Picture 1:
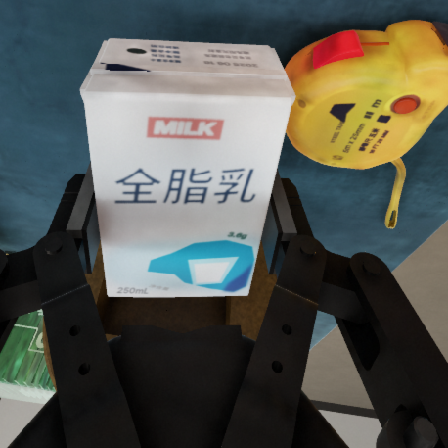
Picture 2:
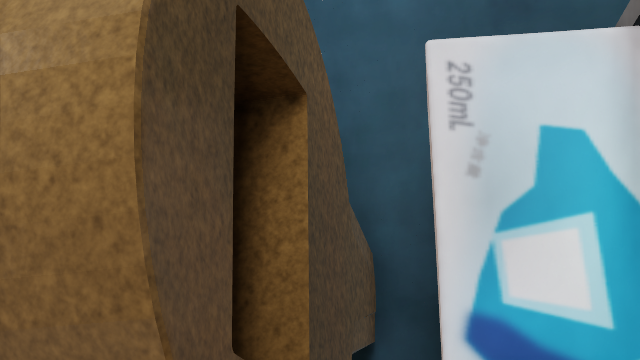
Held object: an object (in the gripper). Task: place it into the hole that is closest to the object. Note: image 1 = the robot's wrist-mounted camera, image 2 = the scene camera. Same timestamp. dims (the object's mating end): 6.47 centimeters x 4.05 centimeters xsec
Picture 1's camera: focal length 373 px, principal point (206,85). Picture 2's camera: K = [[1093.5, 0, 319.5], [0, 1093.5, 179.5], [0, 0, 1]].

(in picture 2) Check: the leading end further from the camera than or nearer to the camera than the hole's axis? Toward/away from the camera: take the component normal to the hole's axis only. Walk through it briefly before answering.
Picture 2: leading end at (434,224), hole at (274,203)
Picture 1: leading end at (179,257), hole at (166,291)
Let g be the gap along the axis, d the offset away from picture 2's camera, and s the offset downward in picture 2
s ≈ 7.6 mm
In picture 2 it looks 30.9 mm out along the axis: 0.95 g + 0.31 d - 0.01 s = 30.9
In picture 1 it looks 14.2 mm out along the axis: 0.33 g + 0.94 d + 0.1 s = 14.2
Solving: g = 31.6 mm, d = 3.2 mm
Final answer: Further

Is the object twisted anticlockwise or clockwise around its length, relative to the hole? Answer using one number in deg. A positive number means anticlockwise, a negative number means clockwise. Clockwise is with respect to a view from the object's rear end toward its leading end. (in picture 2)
+7

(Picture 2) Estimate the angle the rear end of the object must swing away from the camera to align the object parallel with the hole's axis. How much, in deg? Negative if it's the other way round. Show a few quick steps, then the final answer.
If it were straight, the object would be seen about 80° from end-on
It's seen about 90° from end-on
Its rear end leans 90 - 80 = 10° further from the camera, so its leading end points nearer to the camera
Final answer: -10

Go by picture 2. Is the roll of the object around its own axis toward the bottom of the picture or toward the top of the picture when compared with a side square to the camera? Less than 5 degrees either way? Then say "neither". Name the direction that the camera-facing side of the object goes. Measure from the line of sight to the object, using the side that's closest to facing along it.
Up
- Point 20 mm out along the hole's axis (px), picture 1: (165,276)
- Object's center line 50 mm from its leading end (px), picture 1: (183,183)
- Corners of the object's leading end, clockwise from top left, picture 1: (121,221), (239,223), (249,298), (106,298)
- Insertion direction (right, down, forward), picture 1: [-0.06, 0.74, 0.67]
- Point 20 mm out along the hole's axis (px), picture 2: (369,192)
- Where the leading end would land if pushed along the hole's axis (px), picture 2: (283,239)
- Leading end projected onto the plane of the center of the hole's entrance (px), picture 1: (179,282)
